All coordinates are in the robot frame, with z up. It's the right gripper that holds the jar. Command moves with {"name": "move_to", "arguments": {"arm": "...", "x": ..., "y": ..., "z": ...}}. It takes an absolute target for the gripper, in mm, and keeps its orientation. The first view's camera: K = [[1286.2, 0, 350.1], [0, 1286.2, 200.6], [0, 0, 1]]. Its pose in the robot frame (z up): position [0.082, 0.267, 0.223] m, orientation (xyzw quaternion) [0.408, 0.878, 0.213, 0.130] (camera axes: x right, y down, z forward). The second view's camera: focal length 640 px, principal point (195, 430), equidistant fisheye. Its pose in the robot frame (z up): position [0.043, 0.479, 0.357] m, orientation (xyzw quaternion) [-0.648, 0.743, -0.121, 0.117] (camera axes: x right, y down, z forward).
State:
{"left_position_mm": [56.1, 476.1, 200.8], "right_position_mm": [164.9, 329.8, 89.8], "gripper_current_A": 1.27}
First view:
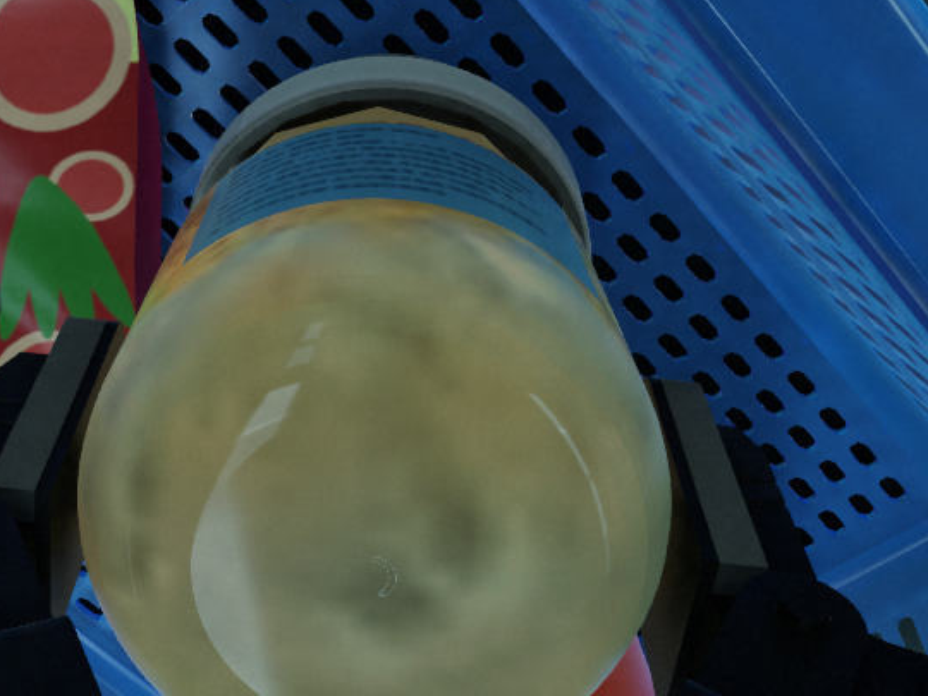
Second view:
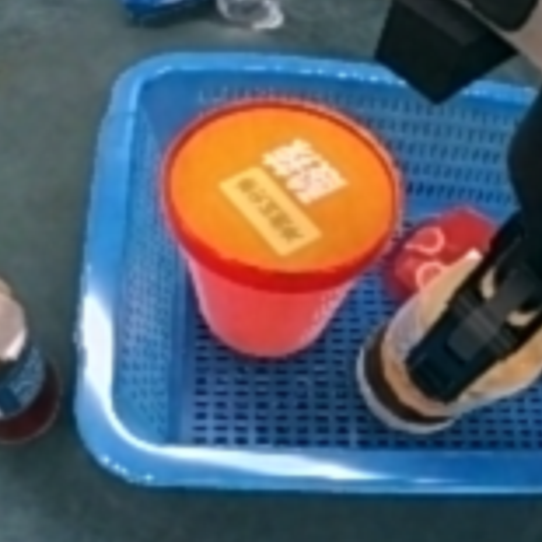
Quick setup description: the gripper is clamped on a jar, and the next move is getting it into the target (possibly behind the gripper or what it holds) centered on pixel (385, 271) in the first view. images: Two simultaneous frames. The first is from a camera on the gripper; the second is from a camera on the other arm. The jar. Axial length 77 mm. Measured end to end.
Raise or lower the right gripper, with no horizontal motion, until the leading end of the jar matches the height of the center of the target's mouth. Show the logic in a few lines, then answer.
Now at [164.9, 329.8, 89.8]
Move by [0.0, 0.0, -14.0]
x: 164.9 + 0.0 = 164.9
y: 329.8 + 0.0 = 329.8
z: 89.8 - 14.0 = 75.8
=> {"name": "move_to", "arguments": {"arm": "right", "x": 164.9, "y": 329.8, "z": 75.8}}
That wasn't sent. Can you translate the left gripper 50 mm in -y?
{"name": "move_to", "arguments": {"arm": "left", "x": 56.1, "y": 426.1, "z": 200.8}}
